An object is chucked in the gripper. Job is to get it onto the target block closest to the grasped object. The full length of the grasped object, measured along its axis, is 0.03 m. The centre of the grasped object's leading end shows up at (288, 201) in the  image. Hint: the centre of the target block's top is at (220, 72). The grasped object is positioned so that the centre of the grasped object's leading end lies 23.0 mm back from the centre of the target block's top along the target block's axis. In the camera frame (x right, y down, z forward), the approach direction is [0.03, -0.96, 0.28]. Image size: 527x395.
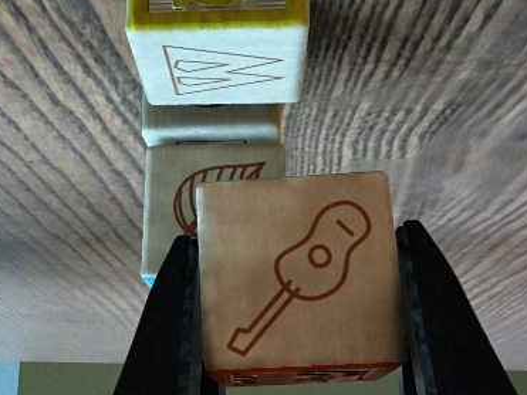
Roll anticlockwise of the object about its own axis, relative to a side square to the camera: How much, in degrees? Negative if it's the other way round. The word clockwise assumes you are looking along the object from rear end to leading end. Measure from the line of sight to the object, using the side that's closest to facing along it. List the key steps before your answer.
Across its leading end, its midline runs from (201, 206) to (376, 196)
Square to the camera, that would run from (201, 208) to (376, 194)
So it's rolled about 3° clockwise
=> -3

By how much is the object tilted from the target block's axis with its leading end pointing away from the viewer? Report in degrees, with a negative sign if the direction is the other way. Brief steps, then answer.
Leading end at (288, 201)
20 mm back along its center line: (296, 317)
If it were straight, that would be at (289, 317)
The difference has a component of 0.2 px away from the viewer
At about 1.03 px/mm, that's 0.2 / 1.03 = 0.2 mm
Its rear end leans asin(0.2 / 20) = 1° that way, so its leading end points toward the viewer
=> -1

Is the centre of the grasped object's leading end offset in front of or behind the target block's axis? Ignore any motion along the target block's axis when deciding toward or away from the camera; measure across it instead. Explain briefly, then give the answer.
Leading end at (288, 201), target block at (220, 72)
Gap along the axis ≈ 23.0 mm
Pushed straight on, it lands at (286, 79)
Its miss has a component of 8.0 px away from the viewer
Scale that way ≈ 2.47 px/mm
Offset = 8.0 / 2.47 = 3.2 mm
=> Behind

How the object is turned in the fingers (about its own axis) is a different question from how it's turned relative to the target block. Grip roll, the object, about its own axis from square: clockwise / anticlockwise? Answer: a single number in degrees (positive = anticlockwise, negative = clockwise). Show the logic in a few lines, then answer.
Across its leading end, its midline runs from (201, 206) to (376, 196)
Square in the fingers, that would run from (202, 209) to (376, 193)
So it's rolled about 5° clockwise
=> -5
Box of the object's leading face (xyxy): [195, 167, 389, 229]
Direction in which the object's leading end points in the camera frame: [-0.03, -0.96, 0.28]
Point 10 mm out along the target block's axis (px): (219, 124)
